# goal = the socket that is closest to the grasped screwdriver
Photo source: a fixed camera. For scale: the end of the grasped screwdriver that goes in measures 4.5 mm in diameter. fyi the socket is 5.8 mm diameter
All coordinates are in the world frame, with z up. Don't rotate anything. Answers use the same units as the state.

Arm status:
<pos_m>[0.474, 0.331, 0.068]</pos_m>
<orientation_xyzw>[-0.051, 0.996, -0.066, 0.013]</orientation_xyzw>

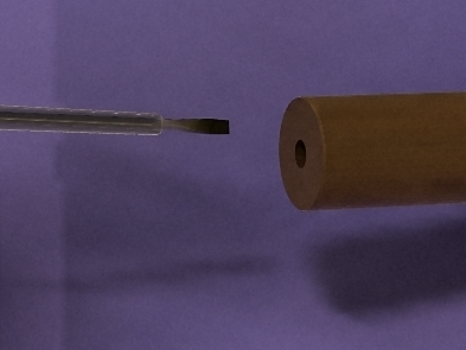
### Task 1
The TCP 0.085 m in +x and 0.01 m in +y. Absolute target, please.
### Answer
[0.559, 0.341, 0.068]
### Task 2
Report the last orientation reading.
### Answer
[-0.051, 0.996, -0.066, 0.013]
